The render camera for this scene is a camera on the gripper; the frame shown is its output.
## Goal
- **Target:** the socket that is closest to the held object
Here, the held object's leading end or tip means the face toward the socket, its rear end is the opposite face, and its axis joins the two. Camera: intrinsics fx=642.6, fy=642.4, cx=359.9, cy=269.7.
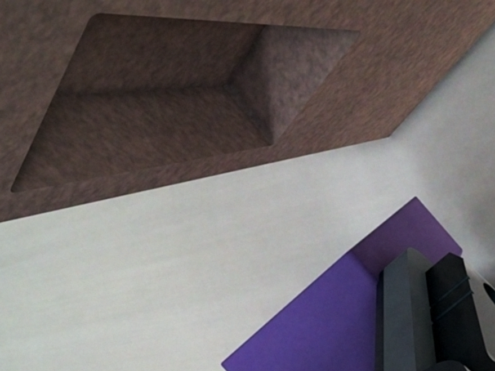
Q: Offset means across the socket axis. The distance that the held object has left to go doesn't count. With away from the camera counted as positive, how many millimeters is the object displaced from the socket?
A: 27.6 mm
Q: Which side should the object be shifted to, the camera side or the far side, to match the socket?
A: The camera side, 27.6 mm.
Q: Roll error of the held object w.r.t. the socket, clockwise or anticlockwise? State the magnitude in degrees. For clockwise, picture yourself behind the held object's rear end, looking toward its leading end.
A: 13 degrees clockwise
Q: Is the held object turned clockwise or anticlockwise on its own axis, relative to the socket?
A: Clockwise
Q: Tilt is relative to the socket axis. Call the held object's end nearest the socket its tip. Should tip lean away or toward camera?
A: away
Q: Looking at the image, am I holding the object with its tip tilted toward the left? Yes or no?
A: Yes
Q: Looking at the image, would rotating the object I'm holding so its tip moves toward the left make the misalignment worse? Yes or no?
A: Yes
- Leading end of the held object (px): (334, 265)
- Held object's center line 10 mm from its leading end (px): (366, 301)
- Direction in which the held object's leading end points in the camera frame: [-0.66, -0.75, -0.02]
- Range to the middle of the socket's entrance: 11.7 cm
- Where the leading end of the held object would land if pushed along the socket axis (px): (243, 152)
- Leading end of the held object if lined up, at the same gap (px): (324, 240)
